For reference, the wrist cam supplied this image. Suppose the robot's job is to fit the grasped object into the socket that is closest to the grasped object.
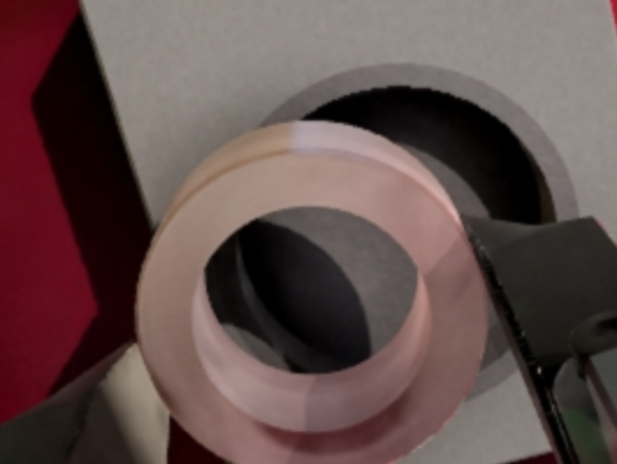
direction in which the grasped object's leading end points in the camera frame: [0.03, -0.20, 0.98]
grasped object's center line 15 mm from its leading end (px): (310, 316)
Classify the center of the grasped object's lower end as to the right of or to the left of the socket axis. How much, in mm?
left, 12 mm
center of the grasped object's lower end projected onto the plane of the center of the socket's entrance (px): (309, 252)
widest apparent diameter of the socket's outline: 323 px
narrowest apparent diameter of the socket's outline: 306 px
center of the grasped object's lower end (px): (311, 274)
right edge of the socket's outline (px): (555, 211)
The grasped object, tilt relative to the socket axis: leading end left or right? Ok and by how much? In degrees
right, 2°
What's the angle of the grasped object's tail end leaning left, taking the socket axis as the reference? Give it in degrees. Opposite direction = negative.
2
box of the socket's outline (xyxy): [235, 86, 557, 395]
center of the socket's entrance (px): (396, 245)
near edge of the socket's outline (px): (364, 90)
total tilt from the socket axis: 2°
